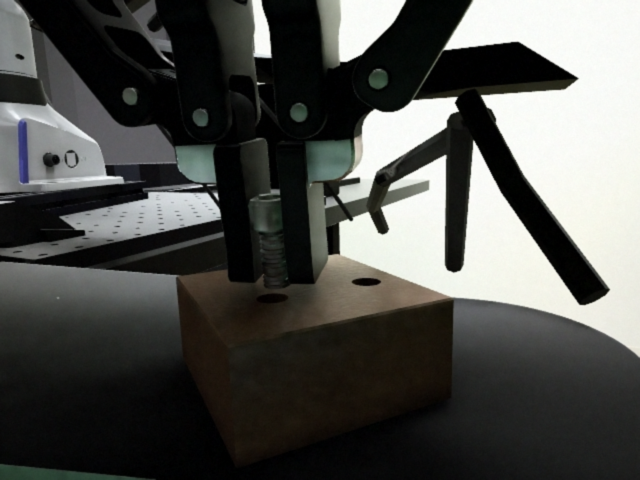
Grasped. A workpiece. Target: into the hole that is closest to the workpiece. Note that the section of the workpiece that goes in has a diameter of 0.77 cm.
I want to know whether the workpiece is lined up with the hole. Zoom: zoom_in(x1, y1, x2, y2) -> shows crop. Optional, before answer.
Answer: zoom_in(190, 140, 370, 320)
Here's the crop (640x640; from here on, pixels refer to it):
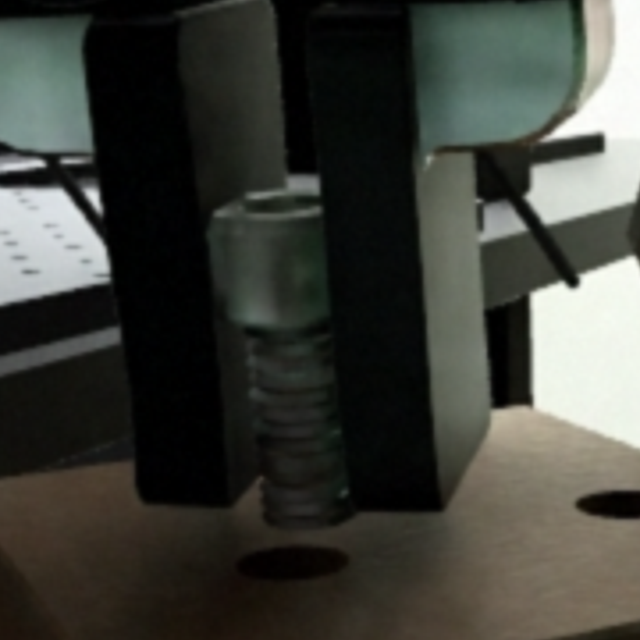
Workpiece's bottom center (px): (311, 511)
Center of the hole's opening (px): (292, 562)
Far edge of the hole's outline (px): (292, 545)
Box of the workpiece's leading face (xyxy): [261, 493, 360, 531]
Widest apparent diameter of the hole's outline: 115 px
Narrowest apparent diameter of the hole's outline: 35 px
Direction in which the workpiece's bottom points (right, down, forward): [0.06, 0.95, 0.29]
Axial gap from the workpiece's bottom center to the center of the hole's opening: 3 mm
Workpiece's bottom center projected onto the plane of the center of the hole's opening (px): (312, 543)

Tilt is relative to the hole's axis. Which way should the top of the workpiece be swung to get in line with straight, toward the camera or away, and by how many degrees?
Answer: Away from the camera, 6°

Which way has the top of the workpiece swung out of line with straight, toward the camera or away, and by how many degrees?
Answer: Toward the camera, 6°

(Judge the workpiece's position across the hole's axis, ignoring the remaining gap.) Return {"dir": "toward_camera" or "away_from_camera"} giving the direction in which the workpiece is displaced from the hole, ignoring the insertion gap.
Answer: {"dir": "away_from_camera"}

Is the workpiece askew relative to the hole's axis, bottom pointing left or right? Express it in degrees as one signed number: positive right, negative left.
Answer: 2

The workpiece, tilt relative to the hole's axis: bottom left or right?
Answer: Right
